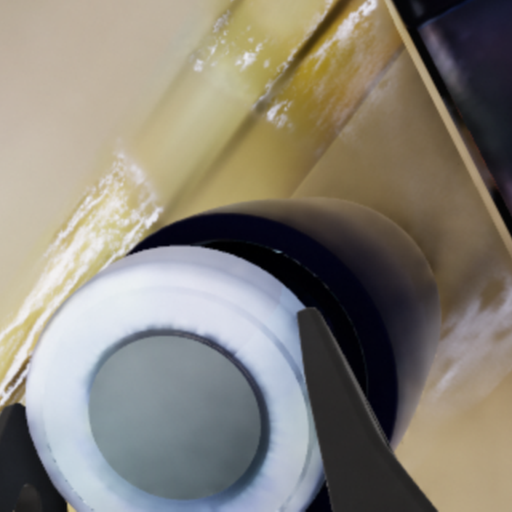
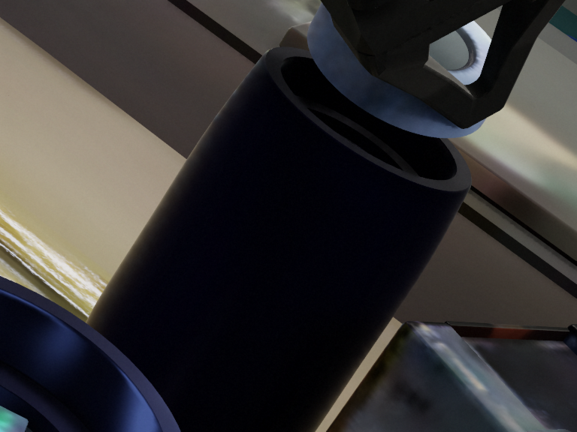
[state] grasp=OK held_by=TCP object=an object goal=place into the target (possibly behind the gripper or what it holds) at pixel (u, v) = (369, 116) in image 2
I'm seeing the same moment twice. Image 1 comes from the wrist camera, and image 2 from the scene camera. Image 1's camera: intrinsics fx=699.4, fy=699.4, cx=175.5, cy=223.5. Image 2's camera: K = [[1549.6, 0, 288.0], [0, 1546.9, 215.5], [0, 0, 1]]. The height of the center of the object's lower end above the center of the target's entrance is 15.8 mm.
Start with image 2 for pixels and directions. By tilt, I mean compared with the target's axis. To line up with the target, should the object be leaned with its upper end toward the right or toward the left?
Its upper end should be leaned toward the right.

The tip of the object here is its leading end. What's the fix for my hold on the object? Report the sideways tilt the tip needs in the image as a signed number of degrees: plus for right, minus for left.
-2.9°

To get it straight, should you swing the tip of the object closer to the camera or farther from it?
closer

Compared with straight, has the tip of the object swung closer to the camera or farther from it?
farther

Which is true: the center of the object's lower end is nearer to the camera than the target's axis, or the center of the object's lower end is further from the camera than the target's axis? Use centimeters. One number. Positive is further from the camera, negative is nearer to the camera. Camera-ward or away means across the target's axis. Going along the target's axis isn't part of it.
0.32

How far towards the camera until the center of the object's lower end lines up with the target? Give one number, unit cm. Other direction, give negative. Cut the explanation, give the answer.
0.32
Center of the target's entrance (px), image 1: (225, 377)
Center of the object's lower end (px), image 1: (186, 387)
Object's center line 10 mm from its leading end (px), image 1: (177, 409)
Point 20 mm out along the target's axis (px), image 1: (193, 400)
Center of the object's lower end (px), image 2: (398, 71)
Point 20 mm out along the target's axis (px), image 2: (404, 62)
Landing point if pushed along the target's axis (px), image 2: (370, 113)
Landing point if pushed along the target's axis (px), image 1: (213, 370)
